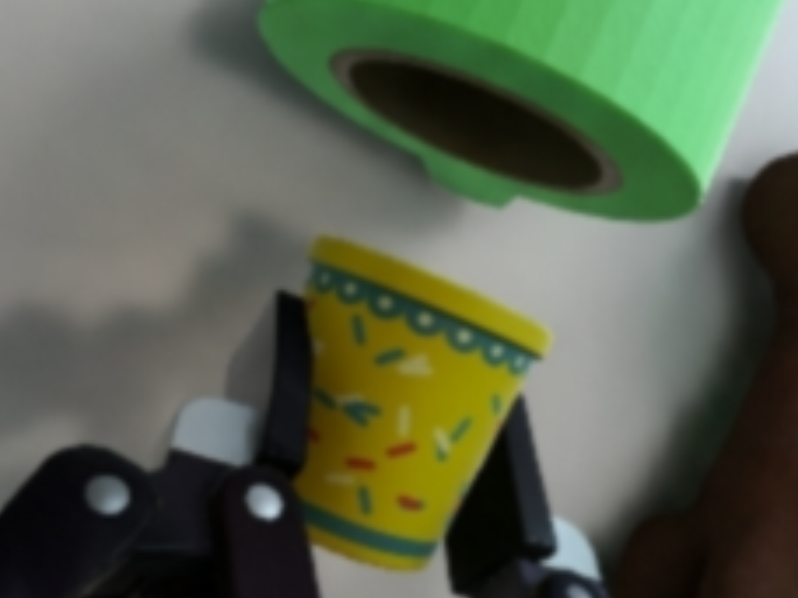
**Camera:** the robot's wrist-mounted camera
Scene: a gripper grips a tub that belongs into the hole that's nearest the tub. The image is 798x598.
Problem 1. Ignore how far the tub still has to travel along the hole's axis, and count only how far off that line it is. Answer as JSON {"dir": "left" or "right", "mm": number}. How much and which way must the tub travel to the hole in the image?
{"dir": "left", "mm": 4}
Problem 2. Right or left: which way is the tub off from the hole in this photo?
It's off to the right.
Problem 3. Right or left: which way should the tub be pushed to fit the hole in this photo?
It should be pushed to the left.
